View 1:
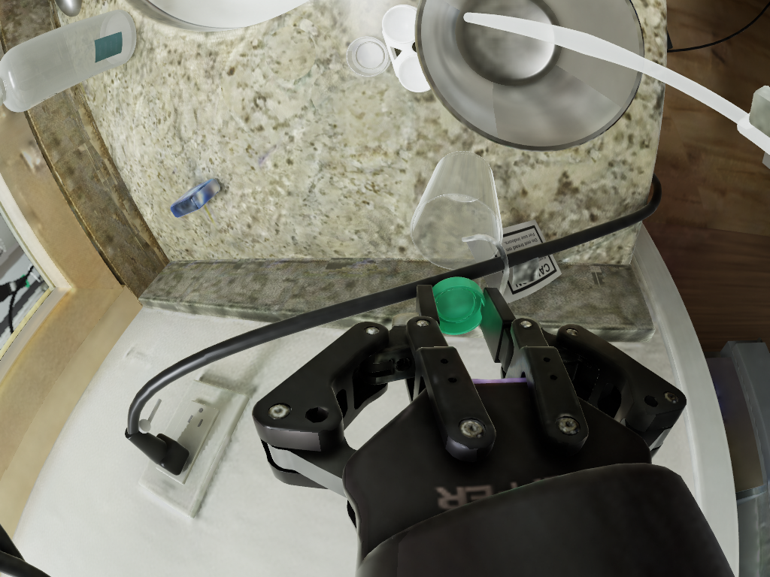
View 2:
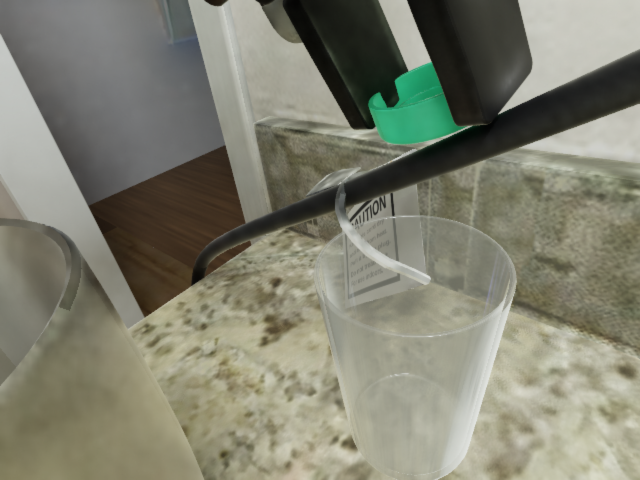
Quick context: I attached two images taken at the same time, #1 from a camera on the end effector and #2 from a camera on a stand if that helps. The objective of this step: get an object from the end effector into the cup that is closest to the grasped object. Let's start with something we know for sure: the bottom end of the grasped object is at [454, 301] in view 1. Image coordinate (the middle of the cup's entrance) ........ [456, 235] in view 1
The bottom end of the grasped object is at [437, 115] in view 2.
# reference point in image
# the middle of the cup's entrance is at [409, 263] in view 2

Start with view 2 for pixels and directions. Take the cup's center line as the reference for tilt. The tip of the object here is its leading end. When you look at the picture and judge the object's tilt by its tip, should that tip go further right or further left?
The tip should go further left.
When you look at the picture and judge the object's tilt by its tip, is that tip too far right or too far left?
The tip is too far right.
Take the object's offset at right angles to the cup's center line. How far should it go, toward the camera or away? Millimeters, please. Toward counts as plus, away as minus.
+16 mm
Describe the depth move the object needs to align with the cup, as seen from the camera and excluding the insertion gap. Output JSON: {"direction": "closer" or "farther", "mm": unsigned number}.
{"direction": "closer", "mm": 16}
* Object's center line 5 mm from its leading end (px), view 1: [456, 306]
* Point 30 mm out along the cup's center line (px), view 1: [450, 269]
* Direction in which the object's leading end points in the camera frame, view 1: [0.05, -0.54, 0.84]
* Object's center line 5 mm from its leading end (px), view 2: [432, 96]
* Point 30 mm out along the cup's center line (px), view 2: [410, 160]
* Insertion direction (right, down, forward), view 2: [0.12, 0.83, 0.55]
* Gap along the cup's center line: 35 mm
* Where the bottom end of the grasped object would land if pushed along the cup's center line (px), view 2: [431, 232]
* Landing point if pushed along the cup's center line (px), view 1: [460, 258]
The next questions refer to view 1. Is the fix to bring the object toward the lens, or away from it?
Toward the lens, 16 mm.
